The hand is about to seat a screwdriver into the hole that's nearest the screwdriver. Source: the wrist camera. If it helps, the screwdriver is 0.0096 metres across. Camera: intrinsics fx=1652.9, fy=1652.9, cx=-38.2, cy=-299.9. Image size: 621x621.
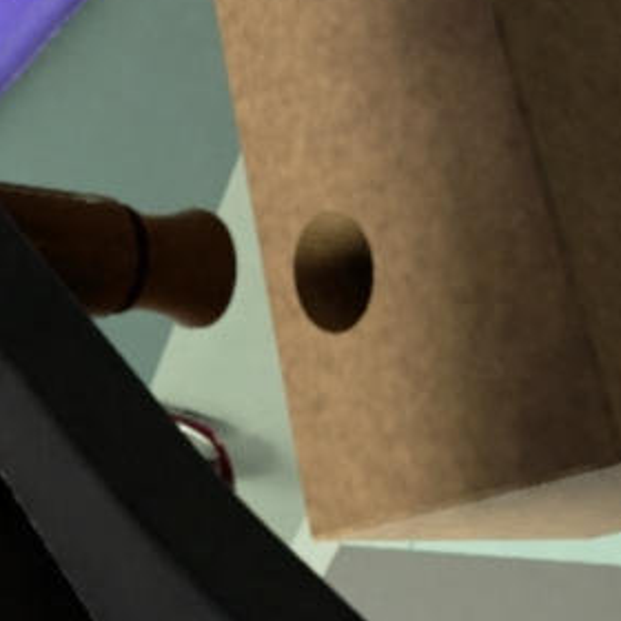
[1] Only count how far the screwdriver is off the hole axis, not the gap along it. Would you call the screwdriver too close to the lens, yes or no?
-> Yes
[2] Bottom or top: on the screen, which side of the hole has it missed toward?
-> bottom
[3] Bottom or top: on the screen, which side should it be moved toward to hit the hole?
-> top
